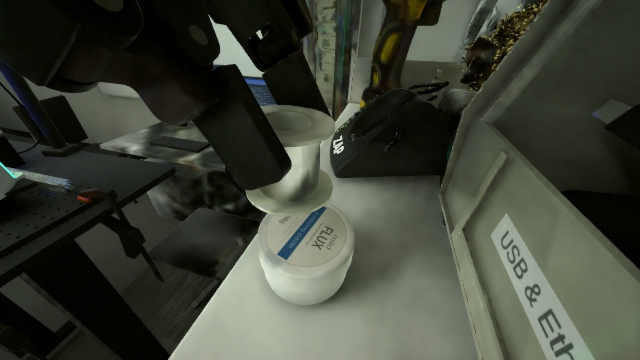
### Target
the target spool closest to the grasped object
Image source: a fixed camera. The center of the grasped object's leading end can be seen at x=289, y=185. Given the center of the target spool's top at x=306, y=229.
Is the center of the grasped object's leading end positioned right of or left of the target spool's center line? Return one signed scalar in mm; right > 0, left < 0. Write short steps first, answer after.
Leading end at x=289, y=185, target spool at x=306, y=229
Gap along the axis ≈ 30.2 mm
Pushed straight on, it lands at x=292, y=228
Its miss has a component of 13.6 px left
Scale that way ≈ 1.76 px/mm
Offset = 13.6 / 1.76 = 7.7 mm
=> -7.7
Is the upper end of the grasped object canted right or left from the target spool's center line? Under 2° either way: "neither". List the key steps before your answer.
Leading end at x=289, y=185
30 mm back along its center line: x=287, y=127
If it were straight, that would be at x=286, y=127
The difference has a component of 1.3 px right
At about 2.39 px/mm, that's 1.3 / 2.39 = 0.5 mm
Its upper end leans asin(0.5 / 30) = 1° that way, so its leading end points left
=> neither
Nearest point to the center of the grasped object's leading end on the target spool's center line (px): x=305, y=185
